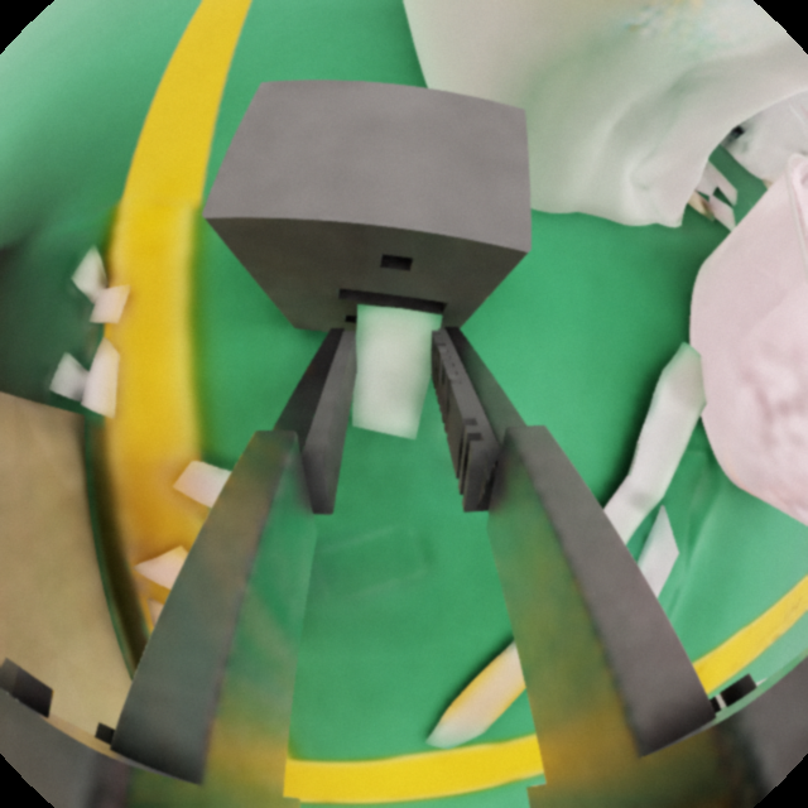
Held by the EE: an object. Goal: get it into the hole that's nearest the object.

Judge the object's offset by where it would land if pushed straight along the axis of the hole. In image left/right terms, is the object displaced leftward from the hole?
No
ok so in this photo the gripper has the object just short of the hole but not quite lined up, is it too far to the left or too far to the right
too far to the right
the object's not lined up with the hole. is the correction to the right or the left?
to the left
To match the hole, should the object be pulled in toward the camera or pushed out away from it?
Pulled in
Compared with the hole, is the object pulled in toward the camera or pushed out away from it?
Pushed out
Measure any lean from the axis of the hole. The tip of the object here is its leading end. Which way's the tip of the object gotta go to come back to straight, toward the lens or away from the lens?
Away
